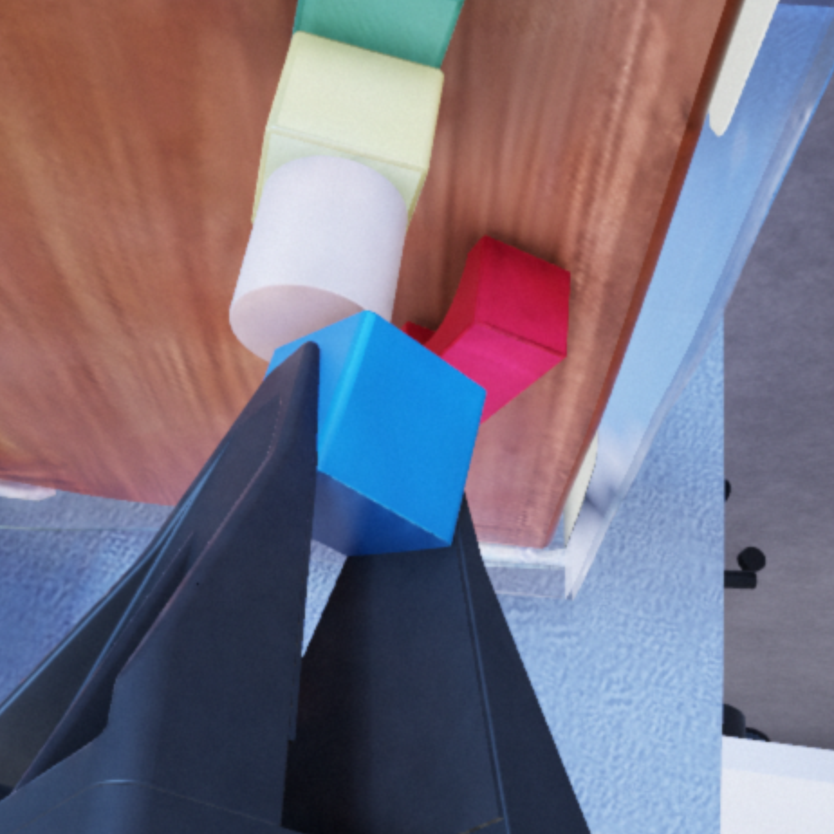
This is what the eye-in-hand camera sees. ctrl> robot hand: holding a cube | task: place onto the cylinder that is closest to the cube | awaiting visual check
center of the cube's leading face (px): [379, 370]
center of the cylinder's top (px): [307, 334]
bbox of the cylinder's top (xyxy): [228, 284, 385, 377]
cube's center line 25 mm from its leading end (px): [340, 496]
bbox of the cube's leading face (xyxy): [271, 306, 491, 421]
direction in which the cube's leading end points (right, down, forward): [0.25, -0.86, 0.44]
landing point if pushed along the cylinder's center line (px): [381, 354]
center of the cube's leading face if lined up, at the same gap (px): [303, 349]
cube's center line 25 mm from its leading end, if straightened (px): [357, 496]
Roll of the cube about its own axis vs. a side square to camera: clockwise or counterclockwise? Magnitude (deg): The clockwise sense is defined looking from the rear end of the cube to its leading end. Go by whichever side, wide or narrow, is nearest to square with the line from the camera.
clockwise, 32°
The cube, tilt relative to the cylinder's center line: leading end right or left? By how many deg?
right, 6°
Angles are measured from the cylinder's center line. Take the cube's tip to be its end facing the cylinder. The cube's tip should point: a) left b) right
a
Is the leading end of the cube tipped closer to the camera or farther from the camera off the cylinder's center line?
closer
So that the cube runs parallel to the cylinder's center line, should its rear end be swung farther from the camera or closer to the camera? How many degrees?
closer, 4°
